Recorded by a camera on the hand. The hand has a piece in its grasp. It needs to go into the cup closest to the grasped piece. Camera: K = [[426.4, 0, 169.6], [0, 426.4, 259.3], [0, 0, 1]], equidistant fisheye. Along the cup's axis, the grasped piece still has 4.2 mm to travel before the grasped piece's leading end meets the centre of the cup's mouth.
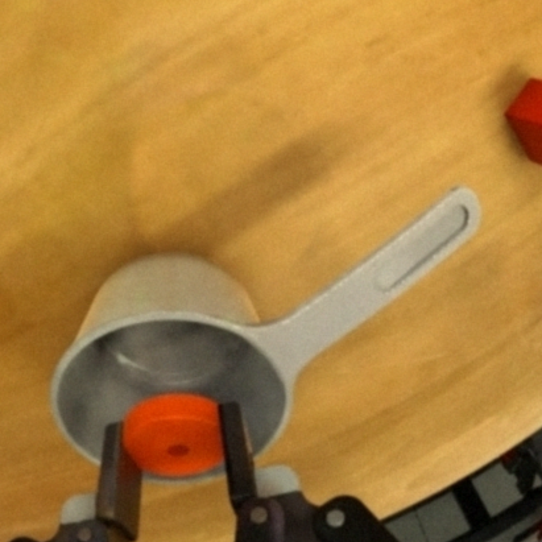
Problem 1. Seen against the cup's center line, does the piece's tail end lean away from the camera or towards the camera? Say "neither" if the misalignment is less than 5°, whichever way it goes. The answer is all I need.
away
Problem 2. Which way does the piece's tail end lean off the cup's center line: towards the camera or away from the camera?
away
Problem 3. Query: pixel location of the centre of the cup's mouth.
(171, 415)
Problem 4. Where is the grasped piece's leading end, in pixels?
(176, 426)
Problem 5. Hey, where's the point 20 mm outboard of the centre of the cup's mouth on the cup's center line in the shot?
(171, 459)
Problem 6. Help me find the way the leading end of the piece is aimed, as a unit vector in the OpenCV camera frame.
[-0.02, -0.53, 0.85]
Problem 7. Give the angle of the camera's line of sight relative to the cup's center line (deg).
46°
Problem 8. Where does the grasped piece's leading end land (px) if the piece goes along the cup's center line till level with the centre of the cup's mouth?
(176, 417)
